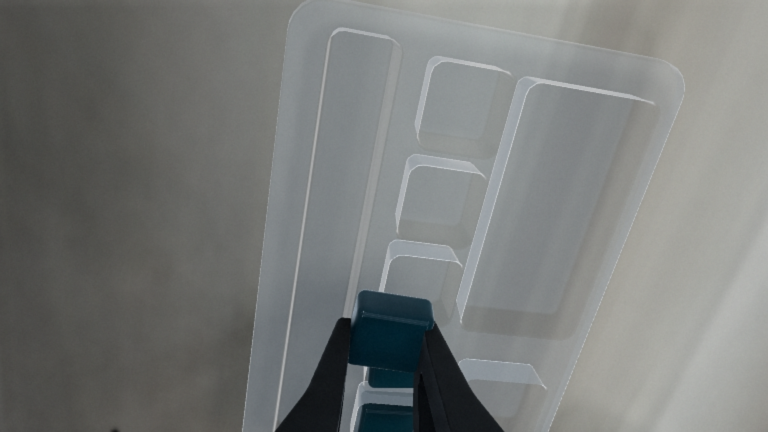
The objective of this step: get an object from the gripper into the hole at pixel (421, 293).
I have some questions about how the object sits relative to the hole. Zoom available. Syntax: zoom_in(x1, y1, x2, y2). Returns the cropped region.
zoom_in(260, 150, 530, 420)
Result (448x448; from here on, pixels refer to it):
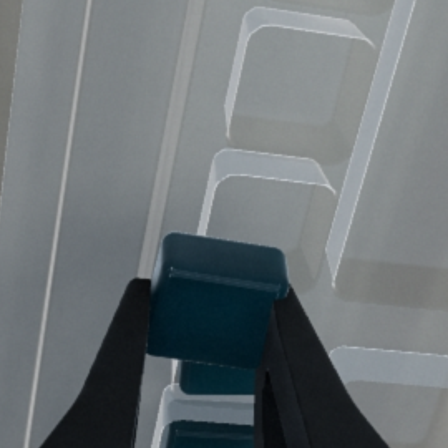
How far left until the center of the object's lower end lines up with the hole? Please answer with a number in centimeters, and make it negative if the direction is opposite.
-1.1
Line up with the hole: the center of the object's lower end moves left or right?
Right
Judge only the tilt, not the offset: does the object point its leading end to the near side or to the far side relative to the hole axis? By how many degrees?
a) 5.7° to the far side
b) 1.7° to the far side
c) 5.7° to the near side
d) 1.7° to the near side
c
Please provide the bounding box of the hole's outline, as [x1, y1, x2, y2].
[193, 173, 343, 296]
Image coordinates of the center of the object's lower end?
(212, 280)
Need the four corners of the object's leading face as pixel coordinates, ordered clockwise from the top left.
(164, 224), (287, 244), (257, 332), (141, 315)
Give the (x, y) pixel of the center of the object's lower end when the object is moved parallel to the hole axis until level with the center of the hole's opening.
(206, 242)
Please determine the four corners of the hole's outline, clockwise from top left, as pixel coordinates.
(218, 173), (343, 188), (312, 296), (193, 284)
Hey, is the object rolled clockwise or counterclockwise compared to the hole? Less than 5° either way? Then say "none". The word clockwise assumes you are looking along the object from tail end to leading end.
none
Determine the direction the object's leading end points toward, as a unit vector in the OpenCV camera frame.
[-0.02, -0.54, 0.84]
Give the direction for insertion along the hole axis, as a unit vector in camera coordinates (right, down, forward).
[-0.09, -0.43, 0.90]
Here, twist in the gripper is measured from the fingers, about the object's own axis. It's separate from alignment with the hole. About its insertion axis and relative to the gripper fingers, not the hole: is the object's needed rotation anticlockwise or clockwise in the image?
anticlockwise
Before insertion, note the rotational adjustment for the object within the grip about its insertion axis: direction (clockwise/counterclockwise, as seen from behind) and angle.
Counterclockwise, 6.0°
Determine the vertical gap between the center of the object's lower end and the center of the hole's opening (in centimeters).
1.1 cm
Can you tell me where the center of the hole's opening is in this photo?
(267, 237)
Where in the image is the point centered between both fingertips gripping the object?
(205, 299)
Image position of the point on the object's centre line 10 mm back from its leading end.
(214, 324)
